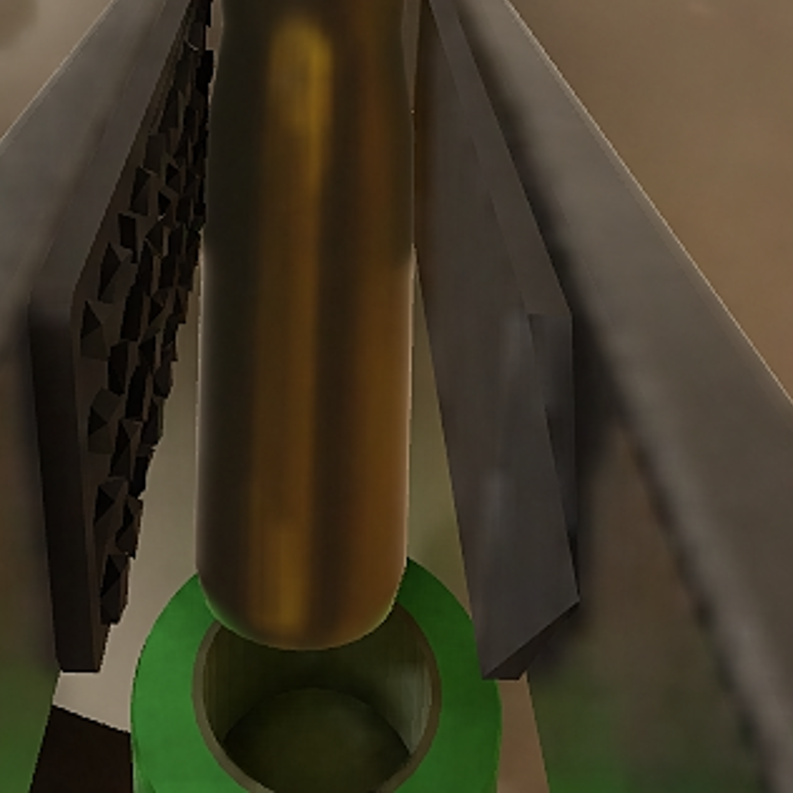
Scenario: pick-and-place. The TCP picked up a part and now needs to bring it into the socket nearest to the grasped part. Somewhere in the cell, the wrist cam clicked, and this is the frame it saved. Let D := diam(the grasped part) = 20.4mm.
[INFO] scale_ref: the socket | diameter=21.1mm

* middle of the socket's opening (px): (316, 677)
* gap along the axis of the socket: 4.1 mm
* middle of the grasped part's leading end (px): (298, 603)

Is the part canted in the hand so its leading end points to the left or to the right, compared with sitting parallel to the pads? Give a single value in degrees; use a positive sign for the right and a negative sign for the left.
0

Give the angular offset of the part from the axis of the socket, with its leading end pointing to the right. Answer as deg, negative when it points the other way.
0

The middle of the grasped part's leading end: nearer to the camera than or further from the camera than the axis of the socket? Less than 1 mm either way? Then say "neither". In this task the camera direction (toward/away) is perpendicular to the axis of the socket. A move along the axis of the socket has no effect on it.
further

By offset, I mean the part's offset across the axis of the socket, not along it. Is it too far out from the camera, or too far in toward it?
Too far out from the camera, 3.9 mm.

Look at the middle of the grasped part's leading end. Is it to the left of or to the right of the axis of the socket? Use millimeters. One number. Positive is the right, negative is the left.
-1.8

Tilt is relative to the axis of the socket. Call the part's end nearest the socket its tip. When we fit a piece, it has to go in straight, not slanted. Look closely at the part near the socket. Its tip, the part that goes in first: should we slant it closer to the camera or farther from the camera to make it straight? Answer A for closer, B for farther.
B

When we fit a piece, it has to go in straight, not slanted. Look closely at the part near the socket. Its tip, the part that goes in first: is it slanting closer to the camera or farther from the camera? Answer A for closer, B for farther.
A
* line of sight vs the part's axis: 58°
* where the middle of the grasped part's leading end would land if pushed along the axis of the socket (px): (297, 637)
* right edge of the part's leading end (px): (389, 606)
